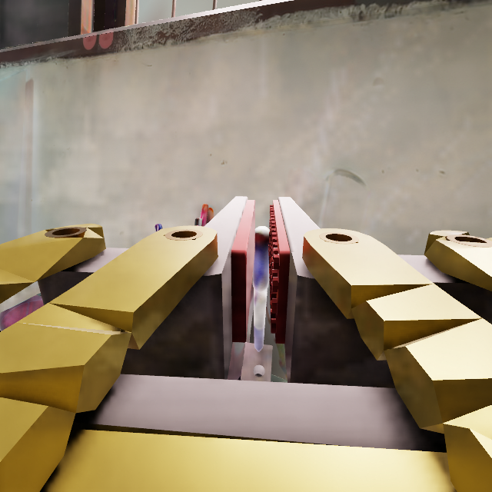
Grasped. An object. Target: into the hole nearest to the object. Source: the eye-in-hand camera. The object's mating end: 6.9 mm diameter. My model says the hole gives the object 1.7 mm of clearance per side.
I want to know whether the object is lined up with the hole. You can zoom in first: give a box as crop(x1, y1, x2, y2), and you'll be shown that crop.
crop(200, 300, 300, 400)
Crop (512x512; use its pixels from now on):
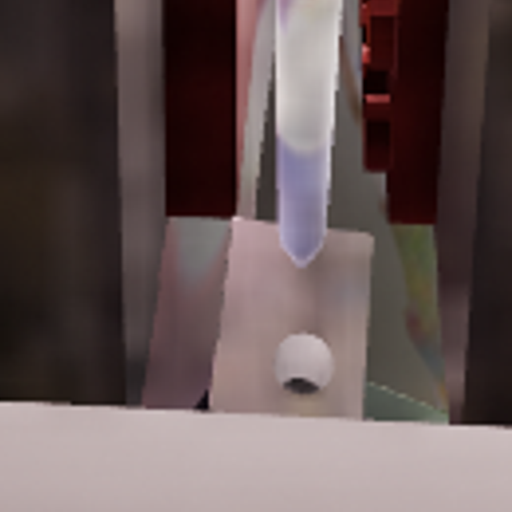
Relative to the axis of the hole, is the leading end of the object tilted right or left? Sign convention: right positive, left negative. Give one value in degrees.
1
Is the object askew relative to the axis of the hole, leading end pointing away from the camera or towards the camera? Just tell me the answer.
away
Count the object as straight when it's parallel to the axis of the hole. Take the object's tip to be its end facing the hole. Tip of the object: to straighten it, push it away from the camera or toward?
Toward
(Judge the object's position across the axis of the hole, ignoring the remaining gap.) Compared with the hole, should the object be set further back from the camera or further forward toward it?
Further forward
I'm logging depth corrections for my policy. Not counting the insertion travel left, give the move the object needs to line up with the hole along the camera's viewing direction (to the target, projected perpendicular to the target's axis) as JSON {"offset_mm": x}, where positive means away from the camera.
{"offset_mm": -2.9}
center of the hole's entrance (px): (303, 363)
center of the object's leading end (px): (301, 263)
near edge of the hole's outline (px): (300, 395)
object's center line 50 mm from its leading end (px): (304, 146)
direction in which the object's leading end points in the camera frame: [0.03, 0.60, 0.80]
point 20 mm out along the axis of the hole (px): (307, 319)
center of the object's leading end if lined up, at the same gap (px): (310, 282)
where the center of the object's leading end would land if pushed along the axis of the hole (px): (294, 345)
